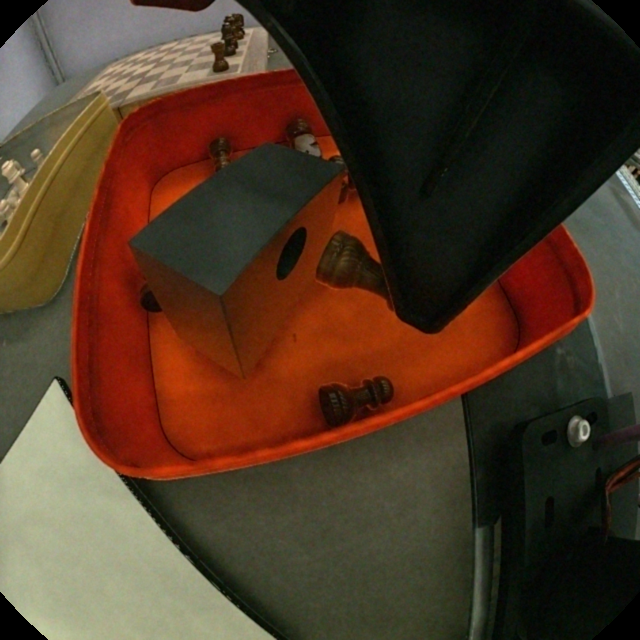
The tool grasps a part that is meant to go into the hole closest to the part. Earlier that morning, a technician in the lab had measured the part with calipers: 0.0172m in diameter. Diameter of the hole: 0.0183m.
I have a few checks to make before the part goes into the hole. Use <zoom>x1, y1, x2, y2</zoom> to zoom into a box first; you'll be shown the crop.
<zoom>210, 110, 410, 310</zoom>
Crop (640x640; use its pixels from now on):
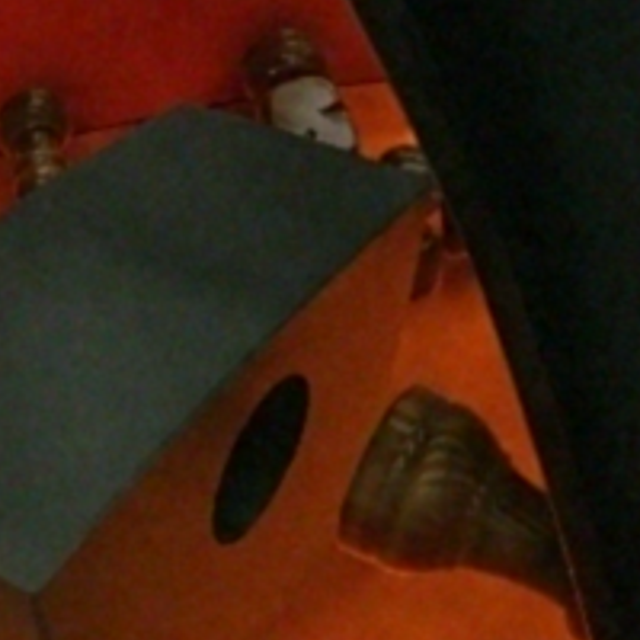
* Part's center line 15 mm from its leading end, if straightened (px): (523, 534)
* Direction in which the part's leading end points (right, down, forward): [-0.88, -0.46, 0.13]
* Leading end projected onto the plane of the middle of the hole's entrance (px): (281, 420)
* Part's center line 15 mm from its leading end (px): (522, 535)
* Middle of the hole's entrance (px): (263, 460)
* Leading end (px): (377, 464)
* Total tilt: 0 degrees
